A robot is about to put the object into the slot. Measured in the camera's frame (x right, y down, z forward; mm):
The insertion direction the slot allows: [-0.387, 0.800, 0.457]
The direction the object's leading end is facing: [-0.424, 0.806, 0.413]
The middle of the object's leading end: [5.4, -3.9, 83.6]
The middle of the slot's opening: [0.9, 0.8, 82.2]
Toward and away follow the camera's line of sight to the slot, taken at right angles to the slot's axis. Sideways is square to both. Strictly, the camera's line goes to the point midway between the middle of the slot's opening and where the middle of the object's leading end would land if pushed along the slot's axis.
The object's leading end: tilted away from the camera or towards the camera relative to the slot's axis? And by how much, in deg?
3° towards
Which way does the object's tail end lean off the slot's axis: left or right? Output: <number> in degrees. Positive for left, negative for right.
-2
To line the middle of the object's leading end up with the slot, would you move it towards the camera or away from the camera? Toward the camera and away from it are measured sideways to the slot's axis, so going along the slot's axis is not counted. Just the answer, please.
Towards
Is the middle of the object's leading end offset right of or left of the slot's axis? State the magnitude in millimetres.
1.9 mm right
